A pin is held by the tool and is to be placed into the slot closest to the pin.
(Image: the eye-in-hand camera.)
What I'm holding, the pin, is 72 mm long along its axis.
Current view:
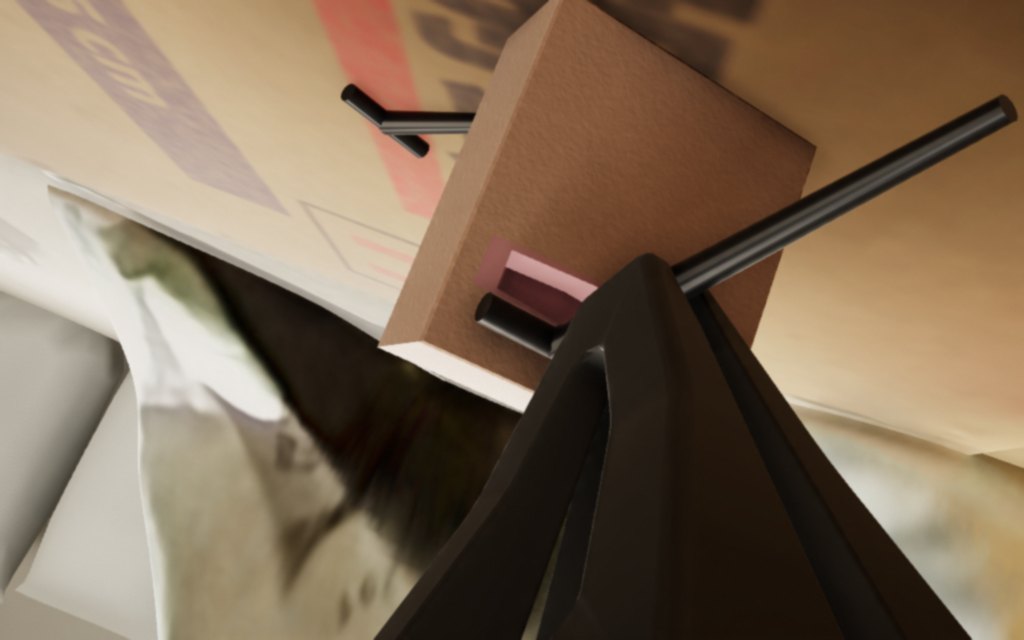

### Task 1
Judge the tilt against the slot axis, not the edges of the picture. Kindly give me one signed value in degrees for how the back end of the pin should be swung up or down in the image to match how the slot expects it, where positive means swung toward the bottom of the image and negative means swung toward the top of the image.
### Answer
+15°
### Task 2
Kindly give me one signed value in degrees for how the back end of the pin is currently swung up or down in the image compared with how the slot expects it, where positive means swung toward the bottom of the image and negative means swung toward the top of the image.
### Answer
-15°
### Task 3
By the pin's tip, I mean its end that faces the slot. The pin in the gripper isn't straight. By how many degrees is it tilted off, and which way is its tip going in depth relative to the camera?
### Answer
13°, tip toward the camera
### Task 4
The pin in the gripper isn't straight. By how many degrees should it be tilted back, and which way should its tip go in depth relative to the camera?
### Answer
13°, tip away from the camera
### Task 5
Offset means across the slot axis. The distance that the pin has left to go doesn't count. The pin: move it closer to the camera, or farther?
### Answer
Farther
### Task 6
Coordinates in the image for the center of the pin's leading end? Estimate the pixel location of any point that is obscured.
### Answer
(551, 350)
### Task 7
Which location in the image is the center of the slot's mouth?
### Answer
(585, 309)
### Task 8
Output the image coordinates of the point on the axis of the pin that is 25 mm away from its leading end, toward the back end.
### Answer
(659, 293)
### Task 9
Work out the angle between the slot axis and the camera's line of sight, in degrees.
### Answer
28
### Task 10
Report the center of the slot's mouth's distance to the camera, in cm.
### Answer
14.1 cm
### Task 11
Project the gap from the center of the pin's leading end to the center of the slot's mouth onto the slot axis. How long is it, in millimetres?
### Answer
1.7 mm
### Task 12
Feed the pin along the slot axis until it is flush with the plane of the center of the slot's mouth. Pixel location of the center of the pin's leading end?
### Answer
(547, 351)
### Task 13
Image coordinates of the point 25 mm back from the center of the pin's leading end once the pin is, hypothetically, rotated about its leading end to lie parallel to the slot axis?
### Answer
(635, 345)
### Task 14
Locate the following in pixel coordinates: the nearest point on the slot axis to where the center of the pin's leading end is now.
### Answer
(590, 309)
